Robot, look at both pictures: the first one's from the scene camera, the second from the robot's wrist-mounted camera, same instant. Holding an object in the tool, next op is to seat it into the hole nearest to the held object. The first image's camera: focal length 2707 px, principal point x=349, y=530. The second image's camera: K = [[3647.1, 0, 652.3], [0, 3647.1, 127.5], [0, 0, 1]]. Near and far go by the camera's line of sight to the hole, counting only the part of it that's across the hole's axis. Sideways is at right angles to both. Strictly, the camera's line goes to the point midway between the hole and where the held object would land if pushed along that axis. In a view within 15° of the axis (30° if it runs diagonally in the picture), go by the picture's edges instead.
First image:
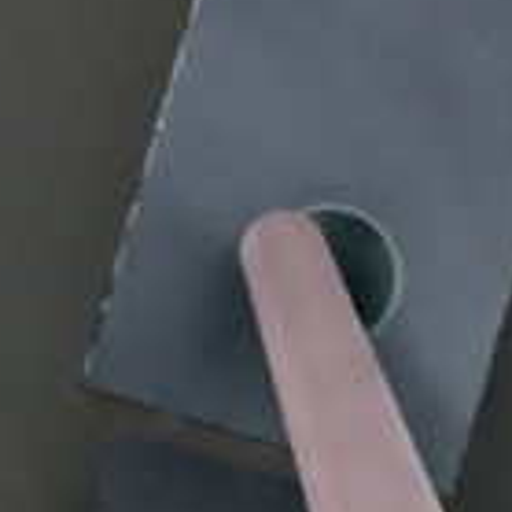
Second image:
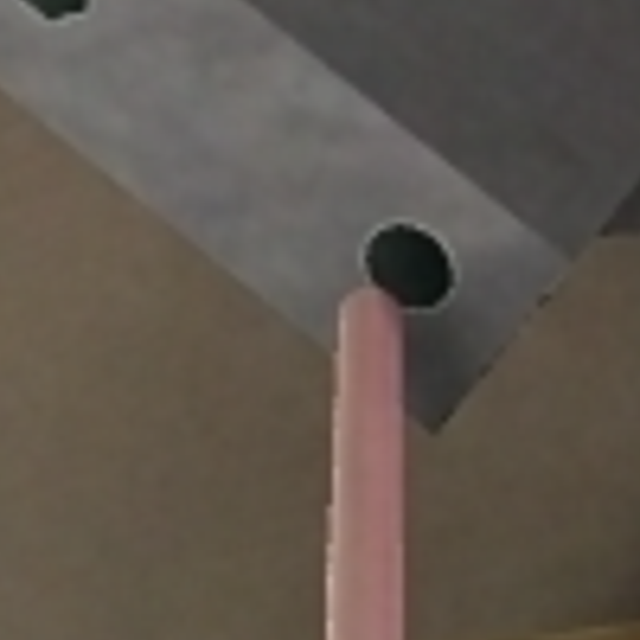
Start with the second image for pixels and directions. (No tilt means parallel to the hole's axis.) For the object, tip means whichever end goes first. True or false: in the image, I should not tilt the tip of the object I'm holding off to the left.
True
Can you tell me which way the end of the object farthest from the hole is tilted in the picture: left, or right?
Right
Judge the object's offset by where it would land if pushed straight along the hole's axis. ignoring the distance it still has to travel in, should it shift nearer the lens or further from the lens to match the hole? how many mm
nearer the lens, 3 mm
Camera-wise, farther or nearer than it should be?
Farther
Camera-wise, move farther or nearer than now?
Nearer
